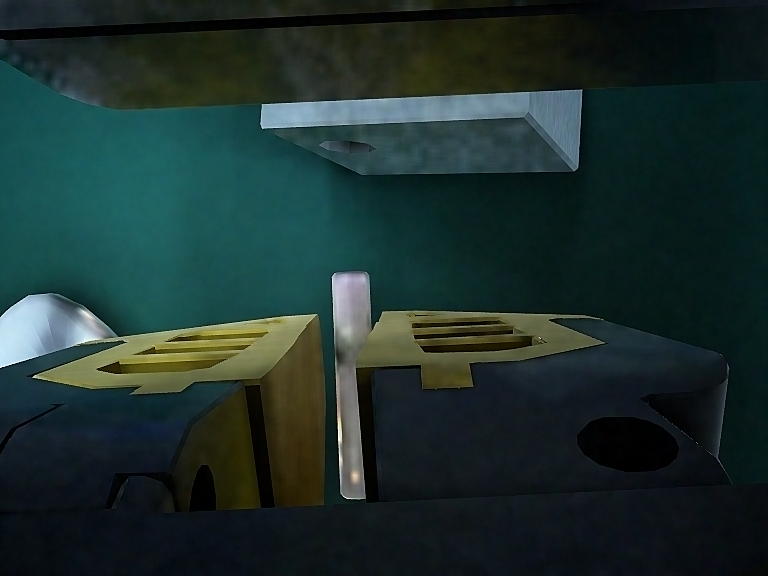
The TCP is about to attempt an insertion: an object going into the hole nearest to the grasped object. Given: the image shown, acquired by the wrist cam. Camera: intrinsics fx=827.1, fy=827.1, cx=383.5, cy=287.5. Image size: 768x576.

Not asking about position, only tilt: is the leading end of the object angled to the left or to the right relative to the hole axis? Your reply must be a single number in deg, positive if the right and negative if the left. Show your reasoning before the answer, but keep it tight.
Leading end at (350, 272)
30 mm back along its center line: (358, 475)
If it were straight, that would be at (337, 475)
The difference has a component of 21.6 px to the right
At about 6.78 px/mm, that's 21.6 / 6.78 = 3.2 mm
Its rear end leans asin(3.2 / 30) = 6° that way, so its leading end points to the left
So: -6

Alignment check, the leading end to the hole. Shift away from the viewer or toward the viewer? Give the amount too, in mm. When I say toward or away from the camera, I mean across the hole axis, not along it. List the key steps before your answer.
Leading end at (350, 272), hole at (347, 147)
Gap along the axis ≈ 19.2 mm
Pushed straight in, it lands at (358, 145)
Its miss has a component of 2.5 px toward the viewer
Scale that way ≈ 1.42 px/mm
Offset = 2.5 / 1.42 = 1.8 mm
So: 1.8 mm away
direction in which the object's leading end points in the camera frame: [-0.04, -1.00, 0.06]
